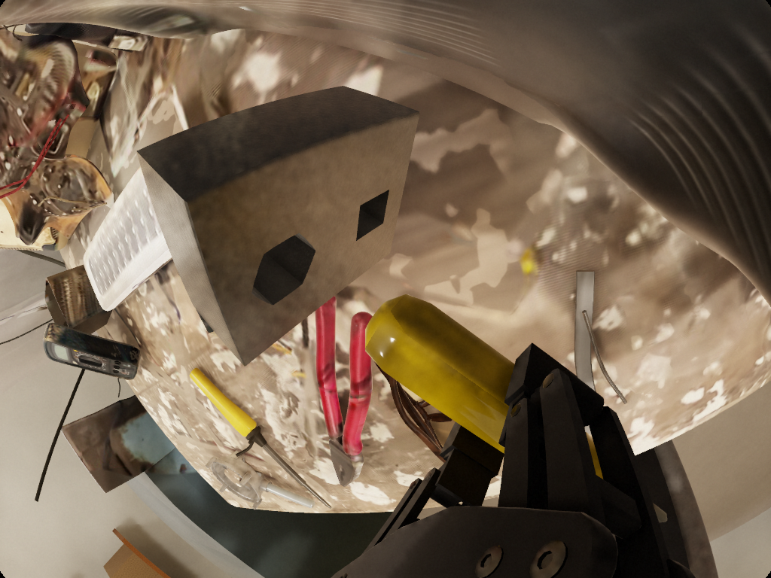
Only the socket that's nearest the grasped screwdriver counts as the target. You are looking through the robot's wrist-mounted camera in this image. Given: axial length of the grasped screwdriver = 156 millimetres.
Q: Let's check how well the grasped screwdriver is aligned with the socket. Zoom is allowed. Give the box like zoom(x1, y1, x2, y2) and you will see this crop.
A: zoom(170, 70, 580, 480)
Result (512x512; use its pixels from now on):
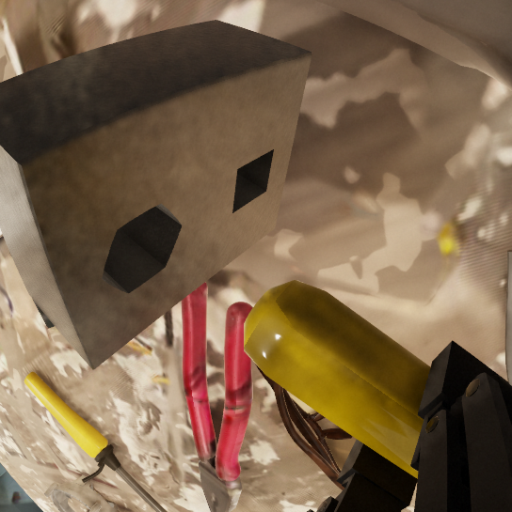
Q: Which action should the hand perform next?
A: Swing the grasped screwdriver's tail end 8° closer to the camera, pivoting on its leading end. Move the grasped screwdriver 7 mm down in the image and 6 mm closer to the camera. Then guide it straight in.
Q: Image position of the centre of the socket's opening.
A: [143, 250]
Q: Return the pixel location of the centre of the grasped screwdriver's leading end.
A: [258, 306]
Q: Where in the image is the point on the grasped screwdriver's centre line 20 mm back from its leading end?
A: [324, 355]
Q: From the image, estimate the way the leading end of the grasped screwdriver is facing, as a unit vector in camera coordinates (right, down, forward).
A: [-0.80, -0.57, 0.18]
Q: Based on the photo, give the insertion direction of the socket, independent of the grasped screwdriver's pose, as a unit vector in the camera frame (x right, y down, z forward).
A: [-0.77, -0.55, 0.32]
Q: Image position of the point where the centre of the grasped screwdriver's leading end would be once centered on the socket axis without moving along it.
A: [234, 324]
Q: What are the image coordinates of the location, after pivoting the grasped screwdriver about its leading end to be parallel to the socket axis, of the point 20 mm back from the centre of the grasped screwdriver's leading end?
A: [323, 355]
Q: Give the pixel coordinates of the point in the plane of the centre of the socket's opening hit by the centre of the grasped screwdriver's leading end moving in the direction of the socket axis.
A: [168, 238]
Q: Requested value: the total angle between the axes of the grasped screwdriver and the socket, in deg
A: 8
